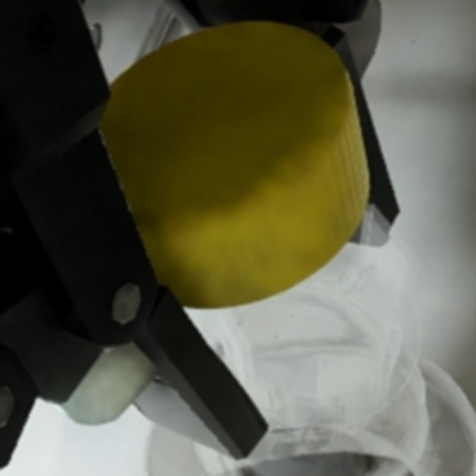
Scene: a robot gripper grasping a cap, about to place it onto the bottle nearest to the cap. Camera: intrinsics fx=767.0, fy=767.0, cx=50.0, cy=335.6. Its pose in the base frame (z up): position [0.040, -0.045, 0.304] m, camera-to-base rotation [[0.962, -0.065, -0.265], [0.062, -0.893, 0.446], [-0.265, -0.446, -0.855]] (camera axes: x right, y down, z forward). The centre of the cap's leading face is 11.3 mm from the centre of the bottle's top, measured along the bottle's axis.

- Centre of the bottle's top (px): (308, 274)
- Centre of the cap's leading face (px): (232, 204)
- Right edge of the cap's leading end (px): (369, 176)
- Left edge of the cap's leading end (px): (112, 229)
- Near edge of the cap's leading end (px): (228, 309)
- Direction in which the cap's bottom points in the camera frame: [0.42, 0.53, 0.73]
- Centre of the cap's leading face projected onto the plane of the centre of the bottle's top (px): (236, 250)

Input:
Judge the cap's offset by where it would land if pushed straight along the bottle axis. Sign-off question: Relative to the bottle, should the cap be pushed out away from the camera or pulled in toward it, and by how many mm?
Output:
In toward the camera, 4.9 mm

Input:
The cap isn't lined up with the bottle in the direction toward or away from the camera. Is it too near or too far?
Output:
Too far

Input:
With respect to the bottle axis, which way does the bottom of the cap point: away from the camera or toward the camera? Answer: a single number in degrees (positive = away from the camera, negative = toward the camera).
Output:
-7

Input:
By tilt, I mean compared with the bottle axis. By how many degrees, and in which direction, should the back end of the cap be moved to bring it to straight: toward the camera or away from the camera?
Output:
7°, toward the camera

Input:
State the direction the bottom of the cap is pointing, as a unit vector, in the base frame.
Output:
[0.18, -0.12, -0.98]

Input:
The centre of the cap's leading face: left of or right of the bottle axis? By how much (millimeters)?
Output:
9.9 mm left

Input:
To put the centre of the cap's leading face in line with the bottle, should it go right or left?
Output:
Right

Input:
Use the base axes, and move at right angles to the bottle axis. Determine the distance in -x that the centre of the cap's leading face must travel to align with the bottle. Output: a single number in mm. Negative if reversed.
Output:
-9.7

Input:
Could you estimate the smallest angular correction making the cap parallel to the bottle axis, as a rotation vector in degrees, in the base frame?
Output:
[7, 10, 0]

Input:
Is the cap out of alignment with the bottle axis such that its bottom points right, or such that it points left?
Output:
Right

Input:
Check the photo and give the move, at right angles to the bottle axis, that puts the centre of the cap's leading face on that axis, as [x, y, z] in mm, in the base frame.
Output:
[9.7, -5.3, 0.0]
